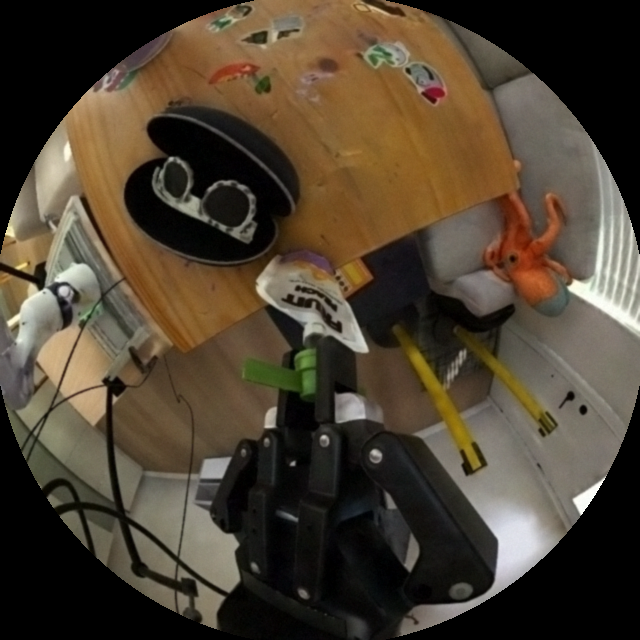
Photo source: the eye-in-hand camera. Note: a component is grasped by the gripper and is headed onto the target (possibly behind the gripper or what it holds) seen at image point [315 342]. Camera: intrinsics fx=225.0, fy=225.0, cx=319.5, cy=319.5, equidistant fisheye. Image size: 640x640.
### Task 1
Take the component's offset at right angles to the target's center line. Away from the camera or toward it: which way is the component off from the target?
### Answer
away
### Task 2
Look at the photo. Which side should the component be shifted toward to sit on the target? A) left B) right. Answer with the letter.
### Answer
B
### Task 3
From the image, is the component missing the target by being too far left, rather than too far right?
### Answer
Yes
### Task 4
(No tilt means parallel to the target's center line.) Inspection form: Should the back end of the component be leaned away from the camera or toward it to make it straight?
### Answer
The back end should be leaned 25° toward the camera.
